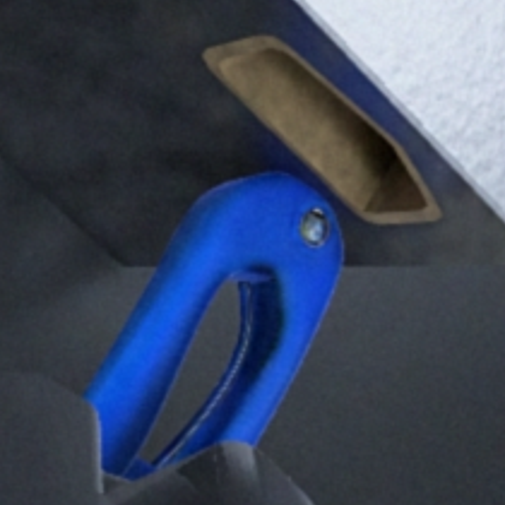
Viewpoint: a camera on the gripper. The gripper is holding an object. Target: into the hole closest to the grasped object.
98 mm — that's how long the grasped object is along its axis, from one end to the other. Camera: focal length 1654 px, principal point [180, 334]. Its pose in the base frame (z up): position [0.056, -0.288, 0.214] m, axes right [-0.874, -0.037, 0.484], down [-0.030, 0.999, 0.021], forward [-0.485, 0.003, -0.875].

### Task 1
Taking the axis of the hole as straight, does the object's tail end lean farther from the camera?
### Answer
No

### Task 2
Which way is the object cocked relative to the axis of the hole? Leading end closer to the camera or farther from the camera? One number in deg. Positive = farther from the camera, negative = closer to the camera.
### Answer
6

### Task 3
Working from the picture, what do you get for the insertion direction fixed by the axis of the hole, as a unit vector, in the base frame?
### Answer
[-0.58, -0.81, 0.00]

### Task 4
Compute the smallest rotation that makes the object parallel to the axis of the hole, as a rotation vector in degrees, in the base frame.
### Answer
[-6, 4, -1]

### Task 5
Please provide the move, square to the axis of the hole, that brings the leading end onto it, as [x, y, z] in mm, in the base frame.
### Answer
[5.8, -4.1, 13.6]

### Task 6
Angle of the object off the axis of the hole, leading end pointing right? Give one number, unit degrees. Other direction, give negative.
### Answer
-4

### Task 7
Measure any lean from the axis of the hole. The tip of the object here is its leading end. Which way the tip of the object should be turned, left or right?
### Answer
It should be turned to the right.

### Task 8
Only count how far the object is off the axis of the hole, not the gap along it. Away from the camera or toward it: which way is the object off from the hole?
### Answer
away

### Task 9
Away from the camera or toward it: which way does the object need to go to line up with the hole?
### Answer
toward

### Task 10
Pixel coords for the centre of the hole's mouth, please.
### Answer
[330, 134]

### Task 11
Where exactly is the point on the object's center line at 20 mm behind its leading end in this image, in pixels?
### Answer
[214, 341]

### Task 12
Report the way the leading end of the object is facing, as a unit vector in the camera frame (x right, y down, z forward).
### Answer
[0.46, -0.80, 0.38]

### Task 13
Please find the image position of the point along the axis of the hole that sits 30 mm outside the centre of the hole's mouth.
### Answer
[168, 375]

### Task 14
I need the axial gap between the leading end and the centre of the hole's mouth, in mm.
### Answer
0.9

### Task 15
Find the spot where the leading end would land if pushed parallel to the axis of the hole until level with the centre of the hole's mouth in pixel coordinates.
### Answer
[302, 187]

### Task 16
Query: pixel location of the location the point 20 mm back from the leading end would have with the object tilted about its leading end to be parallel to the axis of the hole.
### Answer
[199, 340]
